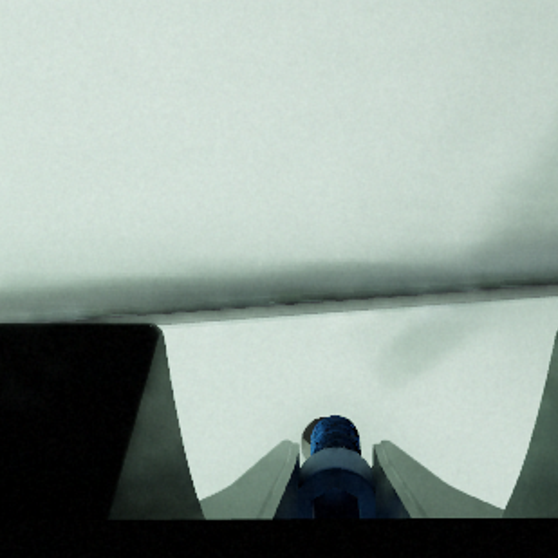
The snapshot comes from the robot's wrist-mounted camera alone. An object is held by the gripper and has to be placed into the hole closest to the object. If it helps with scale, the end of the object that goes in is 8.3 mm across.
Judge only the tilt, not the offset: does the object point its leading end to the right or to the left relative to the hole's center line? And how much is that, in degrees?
Right, 5°
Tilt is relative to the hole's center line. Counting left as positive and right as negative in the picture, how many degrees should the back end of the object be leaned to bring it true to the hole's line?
-5°
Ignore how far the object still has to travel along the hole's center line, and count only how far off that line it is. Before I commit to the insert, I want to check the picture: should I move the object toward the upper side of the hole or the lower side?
Move it toward the lower side in the picture.
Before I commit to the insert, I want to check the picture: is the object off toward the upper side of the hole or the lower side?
It's off toward the upper side in the picture.
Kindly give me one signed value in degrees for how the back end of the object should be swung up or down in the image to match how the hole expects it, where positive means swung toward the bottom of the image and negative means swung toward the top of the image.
-5°
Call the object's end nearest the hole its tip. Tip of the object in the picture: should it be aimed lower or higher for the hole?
lower
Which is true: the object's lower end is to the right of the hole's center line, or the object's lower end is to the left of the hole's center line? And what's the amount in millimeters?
Right, 1 mm
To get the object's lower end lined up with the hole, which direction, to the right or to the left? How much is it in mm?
Left, 1 mm
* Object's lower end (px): (335, 438)
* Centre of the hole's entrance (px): (326, 442)
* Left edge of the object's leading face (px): (310, 438)
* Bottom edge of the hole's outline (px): (326, 469)
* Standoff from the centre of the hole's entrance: 16 mm
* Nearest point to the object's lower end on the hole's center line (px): (332, 468)
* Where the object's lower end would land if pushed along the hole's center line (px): (328, 415)
